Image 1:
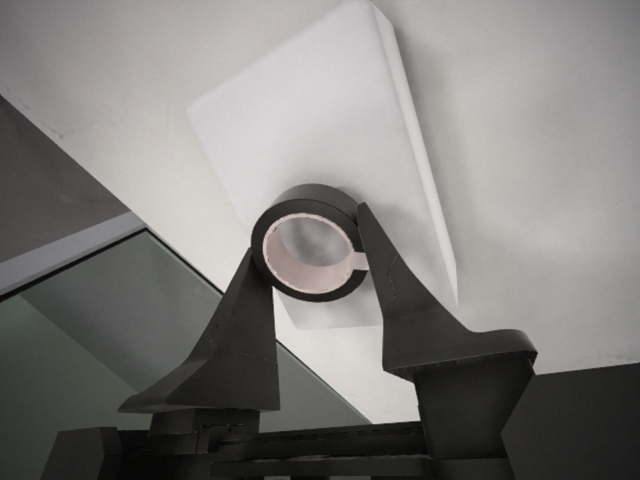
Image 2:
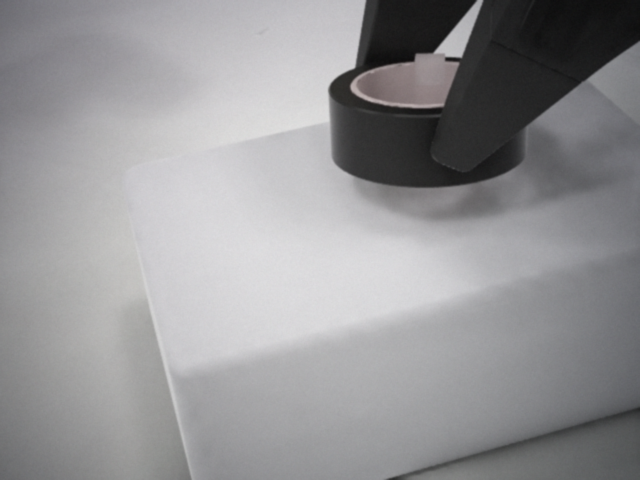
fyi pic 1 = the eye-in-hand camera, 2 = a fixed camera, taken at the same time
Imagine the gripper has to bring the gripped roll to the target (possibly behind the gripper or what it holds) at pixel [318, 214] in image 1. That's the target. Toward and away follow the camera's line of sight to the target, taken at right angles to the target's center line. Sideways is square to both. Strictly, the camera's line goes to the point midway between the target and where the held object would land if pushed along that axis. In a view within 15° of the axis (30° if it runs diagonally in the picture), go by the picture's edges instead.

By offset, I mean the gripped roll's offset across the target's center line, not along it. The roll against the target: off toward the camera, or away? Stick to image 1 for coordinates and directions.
away

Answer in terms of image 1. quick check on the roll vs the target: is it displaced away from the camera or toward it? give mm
away from the camera, 3.4 mm

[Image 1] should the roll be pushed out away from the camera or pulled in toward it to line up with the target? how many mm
pulled in toward the camera, 3.4 mm

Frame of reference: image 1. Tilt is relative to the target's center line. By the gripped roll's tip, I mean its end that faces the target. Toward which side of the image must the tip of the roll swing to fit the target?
Right

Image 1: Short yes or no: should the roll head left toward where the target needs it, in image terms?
Yes

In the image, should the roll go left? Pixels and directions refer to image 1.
Yes

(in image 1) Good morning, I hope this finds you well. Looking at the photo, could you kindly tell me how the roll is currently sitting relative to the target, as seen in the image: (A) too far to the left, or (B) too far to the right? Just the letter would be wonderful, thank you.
B
